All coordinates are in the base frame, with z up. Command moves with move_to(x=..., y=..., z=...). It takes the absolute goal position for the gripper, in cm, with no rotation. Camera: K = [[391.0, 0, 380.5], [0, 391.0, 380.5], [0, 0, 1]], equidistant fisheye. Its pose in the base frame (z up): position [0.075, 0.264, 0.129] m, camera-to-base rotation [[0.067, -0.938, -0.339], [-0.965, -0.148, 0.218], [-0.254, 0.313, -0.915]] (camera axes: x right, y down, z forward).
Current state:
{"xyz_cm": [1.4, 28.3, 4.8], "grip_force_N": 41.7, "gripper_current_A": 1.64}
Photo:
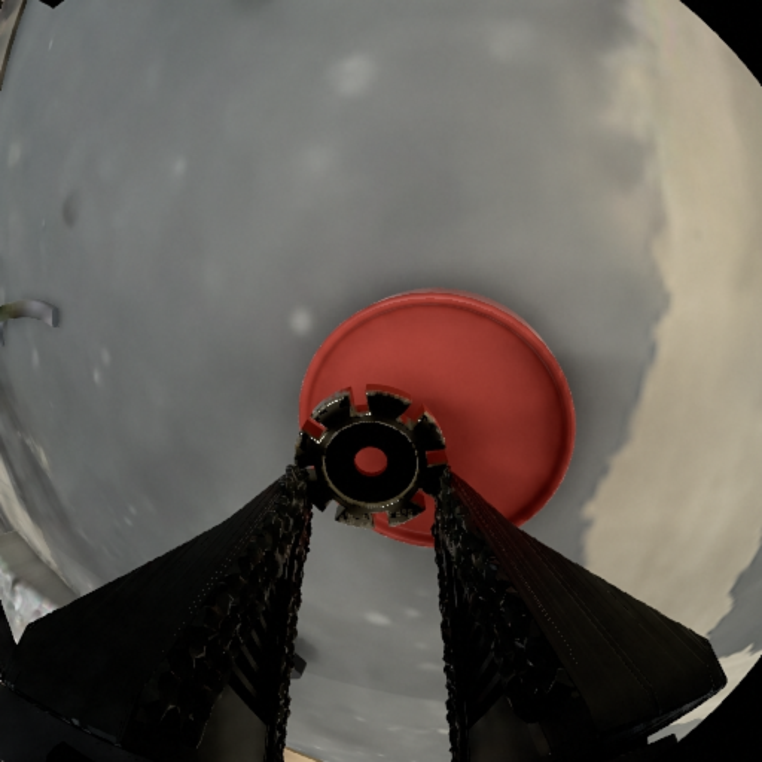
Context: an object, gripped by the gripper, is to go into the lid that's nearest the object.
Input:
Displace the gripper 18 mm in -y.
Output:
move_to(x=1.4, y=26.5, z=4.8)

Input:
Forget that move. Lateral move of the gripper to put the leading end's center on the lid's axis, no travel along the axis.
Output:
move_to(x=0.7, y=27.1, z=4.8)

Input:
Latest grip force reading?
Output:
41.7 N
